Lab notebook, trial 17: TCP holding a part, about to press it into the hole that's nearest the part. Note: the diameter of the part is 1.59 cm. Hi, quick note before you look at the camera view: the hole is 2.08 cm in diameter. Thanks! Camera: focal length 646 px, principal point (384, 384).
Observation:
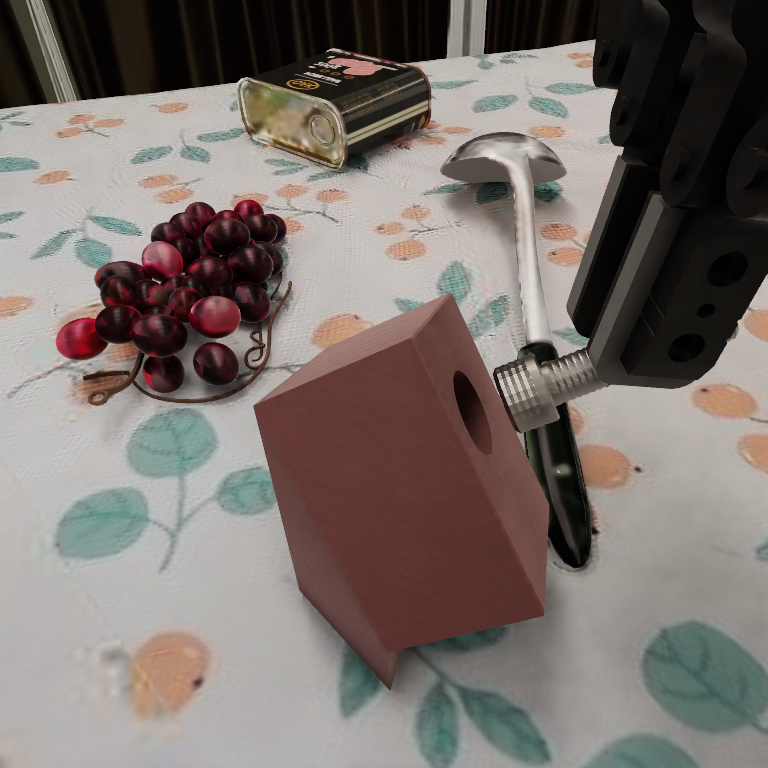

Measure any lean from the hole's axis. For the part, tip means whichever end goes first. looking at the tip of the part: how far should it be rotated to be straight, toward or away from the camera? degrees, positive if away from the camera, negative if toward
+8°
